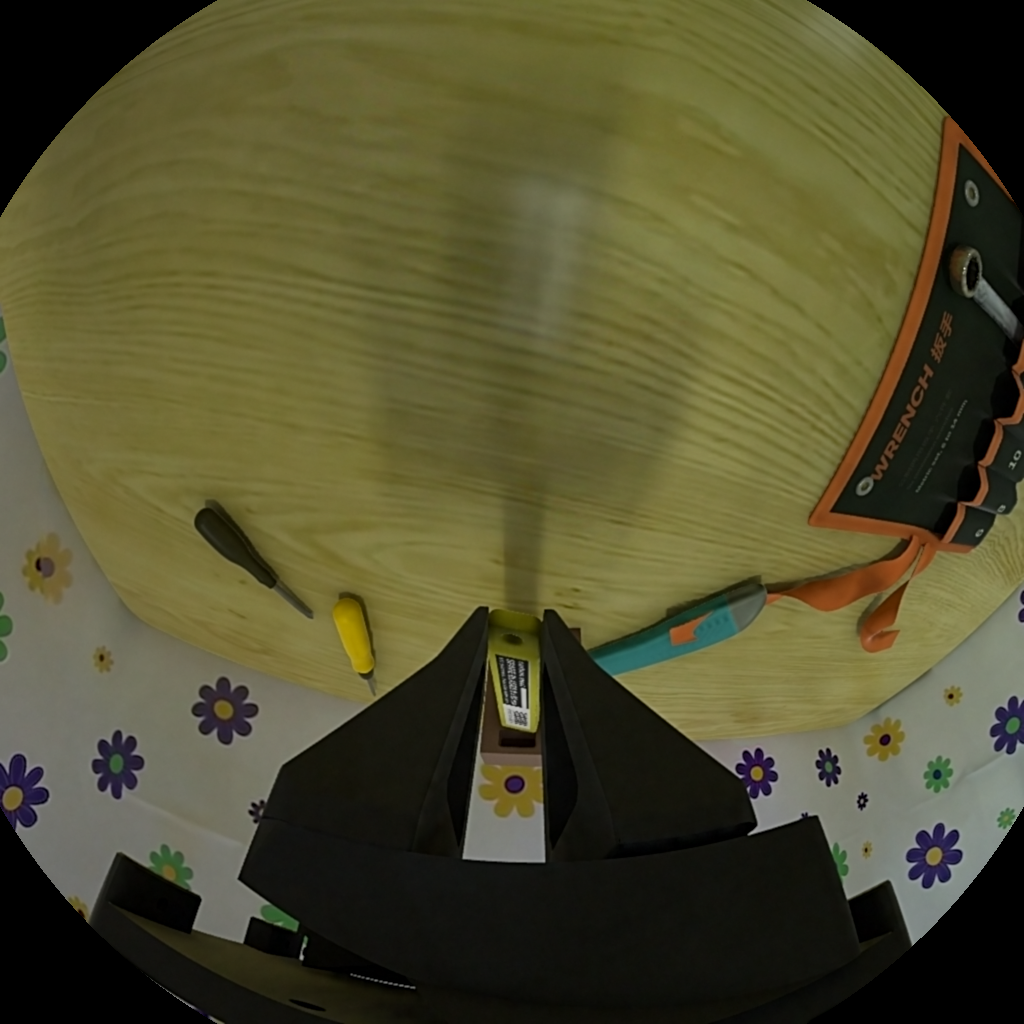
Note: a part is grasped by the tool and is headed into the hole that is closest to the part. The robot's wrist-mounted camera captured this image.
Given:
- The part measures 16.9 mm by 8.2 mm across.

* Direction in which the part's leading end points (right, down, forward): [0.03, 0.71, 0.71]
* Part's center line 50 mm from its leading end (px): (518, 687)
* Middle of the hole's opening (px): (517, 738)
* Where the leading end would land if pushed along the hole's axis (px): (520, 724)
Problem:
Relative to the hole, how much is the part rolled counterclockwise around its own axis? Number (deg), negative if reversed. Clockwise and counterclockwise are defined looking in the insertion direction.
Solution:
-11
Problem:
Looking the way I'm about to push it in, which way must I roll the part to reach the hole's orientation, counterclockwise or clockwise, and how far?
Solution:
Counterclockwise, 11°.
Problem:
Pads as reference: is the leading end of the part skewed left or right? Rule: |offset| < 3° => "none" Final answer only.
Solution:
Right
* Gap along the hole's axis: 3 mm
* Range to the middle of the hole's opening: 20.7 cm
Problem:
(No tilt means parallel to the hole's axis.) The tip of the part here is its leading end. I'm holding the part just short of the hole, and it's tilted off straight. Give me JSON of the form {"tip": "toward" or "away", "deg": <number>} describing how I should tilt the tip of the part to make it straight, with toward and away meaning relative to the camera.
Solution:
{"tip": "toward", "deg": 4}
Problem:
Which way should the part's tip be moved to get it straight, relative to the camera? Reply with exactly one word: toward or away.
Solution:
toward
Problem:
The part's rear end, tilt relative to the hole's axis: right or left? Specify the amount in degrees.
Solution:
0°
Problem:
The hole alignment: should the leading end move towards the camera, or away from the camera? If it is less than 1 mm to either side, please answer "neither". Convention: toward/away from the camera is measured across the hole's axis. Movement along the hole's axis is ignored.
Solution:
Towards
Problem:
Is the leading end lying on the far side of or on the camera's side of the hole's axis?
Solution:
Far side
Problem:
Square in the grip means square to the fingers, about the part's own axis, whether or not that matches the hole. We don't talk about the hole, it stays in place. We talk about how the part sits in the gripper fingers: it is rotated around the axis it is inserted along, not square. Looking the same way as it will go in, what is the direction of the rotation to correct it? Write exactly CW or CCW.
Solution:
CCW
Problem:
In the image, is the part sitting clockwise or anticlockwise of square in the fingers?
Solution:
clockwise
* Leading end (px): (520, 722)
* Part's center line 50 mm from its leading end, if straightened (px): (516, 680)
